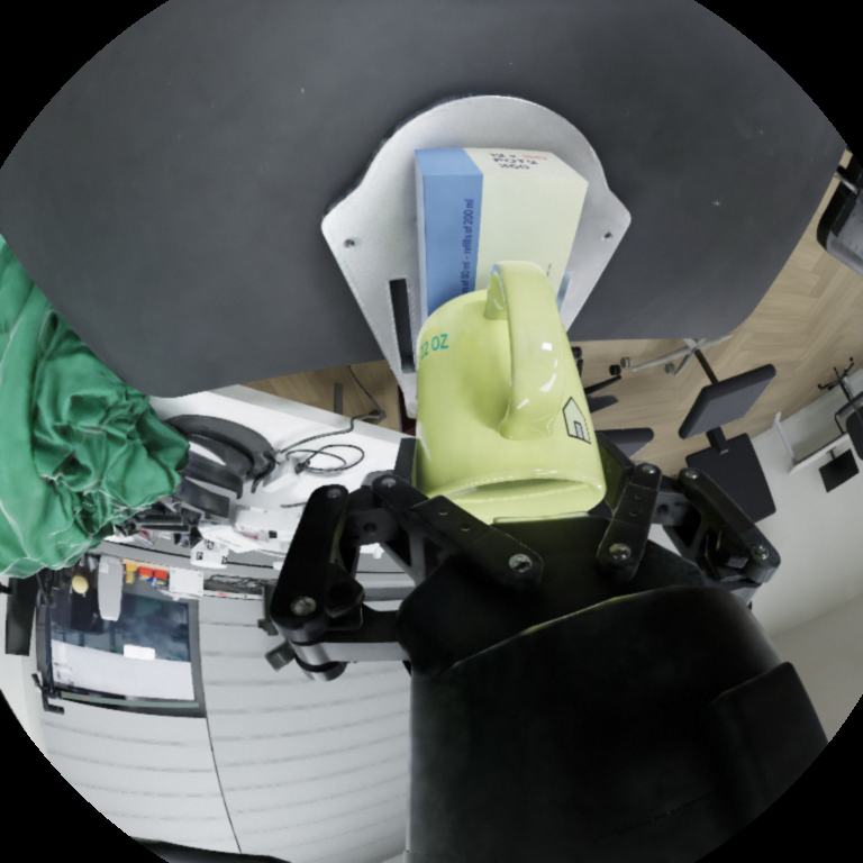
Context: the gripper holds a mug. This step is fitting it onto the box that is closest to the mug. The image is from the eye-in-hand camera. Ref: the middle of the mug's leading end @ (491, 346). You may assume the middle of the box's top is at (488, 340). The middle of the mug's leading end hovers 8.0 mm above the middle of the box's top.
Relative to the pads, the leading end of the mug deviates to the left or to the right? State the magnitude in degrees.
1° right

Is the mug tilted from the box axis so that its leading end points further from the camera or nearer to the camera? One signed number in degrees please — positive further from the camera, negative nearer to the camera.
3

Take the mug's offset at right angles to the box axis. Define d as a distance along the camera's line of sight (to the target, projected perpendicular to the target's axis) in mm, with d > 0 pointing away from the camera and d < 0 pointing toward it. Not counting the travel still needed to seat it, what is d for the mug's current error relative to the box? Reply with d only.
-4

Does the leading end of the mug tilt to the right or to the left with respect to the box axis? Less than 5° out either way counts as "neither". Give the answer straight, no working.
Right

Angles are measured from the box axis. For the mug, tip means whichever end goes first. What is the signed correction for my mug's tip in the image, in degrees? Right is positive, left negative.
-6°
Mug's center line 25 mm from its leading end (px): (497, 381)
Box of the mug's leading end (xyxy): [417, 286, 564, 390]
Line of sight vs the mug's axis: 47°
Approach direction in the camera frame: [-0.13, -0.87, 0.48]
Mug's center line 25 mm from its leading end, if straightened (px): (502, 381)
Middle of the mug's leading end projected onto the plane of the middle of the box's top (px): (488, 336)
